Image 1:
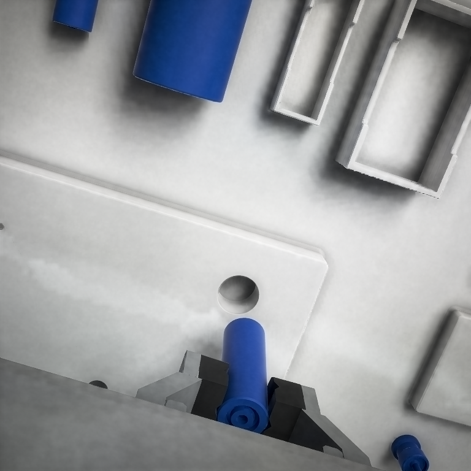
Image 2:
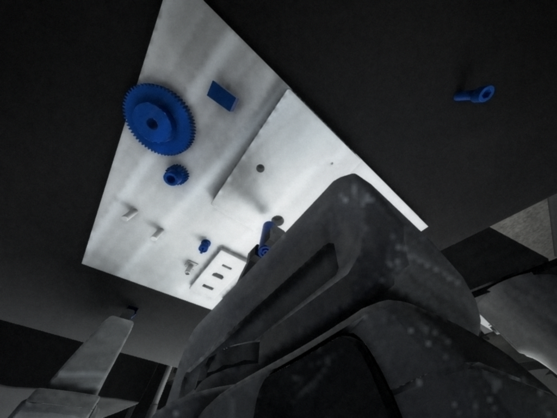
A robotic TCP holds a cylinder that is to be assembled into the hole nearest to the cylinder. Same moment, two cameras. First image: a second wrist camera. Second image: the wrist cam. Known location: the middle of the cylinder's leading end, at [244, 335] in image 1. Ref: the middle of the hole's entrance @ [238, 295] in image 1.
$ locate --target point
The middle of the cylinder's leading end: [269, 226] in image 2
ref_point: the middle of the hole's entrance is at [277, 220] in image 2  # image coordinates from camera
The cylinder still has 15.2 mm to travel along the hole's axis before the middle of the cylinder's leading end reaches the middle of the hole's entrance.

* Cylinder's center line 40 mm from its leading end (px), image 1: [242, 400]
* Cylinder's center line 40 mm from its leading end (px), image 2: [266, 246]
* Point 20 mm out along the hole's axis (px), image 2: [277, 230]
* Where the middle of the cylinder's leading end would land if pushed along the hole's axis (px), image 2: [269, 219]
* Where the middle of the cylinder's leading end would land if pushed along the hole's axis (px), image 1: [241, 318]
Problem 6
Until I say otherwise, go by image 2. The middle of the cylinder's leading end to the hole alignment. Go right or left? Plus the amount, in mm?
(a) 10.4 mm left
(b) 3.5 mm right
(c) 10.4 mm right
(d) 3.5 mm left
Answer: c
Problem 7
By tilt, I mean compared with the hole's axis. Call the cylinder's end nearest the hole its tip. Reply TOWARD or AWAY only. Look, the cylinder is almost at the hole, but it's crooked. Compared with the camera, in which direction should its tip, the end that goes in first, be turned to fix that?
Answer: TOWARD
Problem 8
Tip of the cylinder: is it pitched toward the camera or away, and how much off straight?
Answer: Away, 6°
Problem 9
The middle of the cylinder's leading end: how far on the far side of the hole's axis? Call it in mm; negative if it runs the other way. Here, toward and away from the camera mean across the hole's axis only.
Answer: -2.1
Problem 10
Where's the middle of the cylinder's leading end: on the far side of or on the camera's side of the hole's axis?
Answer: Camera's side
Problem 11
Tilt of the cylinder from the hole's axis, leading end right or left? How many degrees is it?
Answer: Right, 3 deg
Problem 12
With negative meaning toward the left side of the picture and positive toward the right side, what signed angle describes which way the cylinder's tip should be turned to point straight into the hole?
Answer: -3°
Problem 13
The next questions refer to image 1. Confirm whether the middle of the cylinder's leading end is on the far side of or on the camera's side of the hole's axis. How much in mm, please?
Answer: Far side, 10.6 mm
